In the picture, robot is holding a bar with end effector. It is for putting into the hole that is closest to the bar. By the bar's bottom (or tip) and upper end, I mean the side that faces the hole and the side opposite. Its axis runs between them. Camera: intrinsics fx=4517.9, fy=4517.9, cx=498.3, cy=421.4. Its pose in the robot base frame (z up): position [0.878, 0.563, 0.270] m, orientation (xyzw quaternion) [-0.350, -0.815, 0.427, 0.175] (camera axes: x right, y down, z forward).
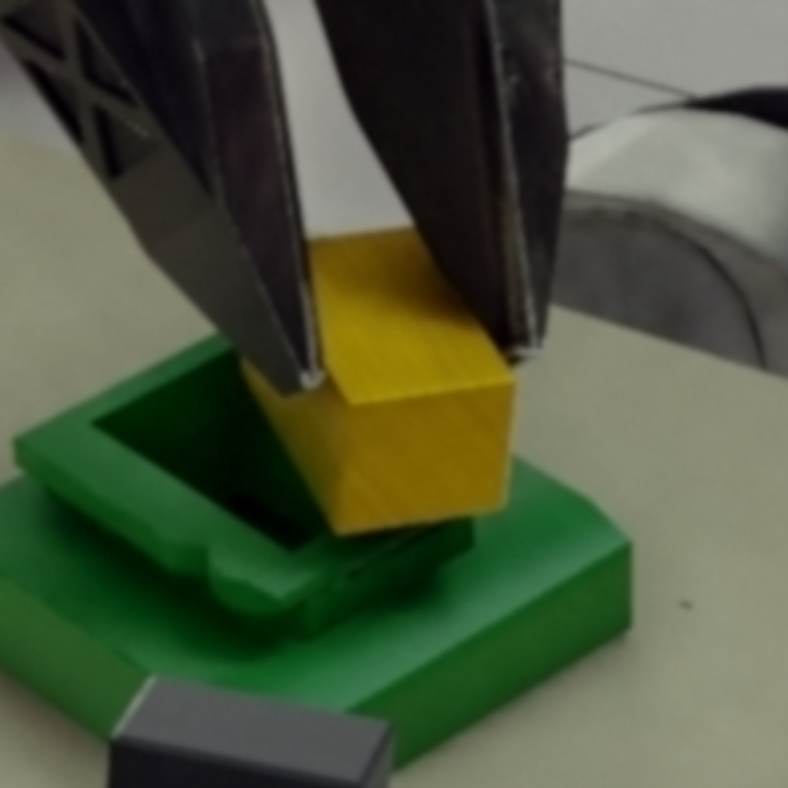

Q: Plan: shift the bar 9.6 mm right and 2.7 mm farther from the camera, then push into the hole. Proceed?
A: Not yet. That move goes the wrong way. Swing the bar's upper end 6 degrees left, pivoting on its bottom. Roll it 22 degrees counterclockwise, as seen from its upper end. Move the bar 9.6 mm left and 2.7 mm farther from the camera. Then guide it straight in.
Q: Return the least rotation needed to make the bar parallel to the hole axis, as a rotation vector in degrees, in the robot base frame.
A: [4, 5, 0]
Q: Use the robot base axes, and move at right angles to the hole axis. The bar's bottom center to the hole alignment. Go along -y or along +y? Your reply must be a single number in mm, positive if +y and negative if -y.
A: -8.5
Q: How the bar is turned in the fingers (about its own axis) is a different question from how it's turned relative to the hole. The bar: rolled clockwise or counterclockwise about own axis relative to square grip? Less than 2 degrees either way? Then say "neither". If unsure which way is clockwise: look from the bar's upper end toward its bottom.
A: Clockwise
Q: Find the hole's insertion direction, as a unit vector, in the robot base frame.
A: [0.00, 0.00, -1.00]
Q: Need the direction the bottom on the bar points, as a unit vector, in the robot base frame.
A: [0.08, -0.07, -0.99]
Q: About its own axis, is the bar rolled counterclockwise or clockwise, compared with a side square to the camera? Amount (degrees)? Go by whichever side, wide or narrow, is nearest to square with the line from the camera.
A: 23 degrees counterclockwise
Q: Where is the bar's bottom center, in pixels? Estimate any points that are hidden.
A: x=370, y=443
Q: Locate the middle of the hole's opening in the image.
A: x=261, y=446
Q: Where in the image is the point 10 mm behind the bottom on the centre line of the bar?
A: x=378, y=349
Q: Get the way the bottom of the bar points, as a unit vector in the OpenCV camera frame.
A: [-0.09, 0.82, 0.56]
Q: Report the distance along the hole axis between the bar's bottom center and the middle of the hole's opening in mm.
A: 1.7 mm
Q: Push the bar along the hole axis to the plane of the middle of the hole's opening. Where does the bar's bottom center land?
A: x=370, y=458
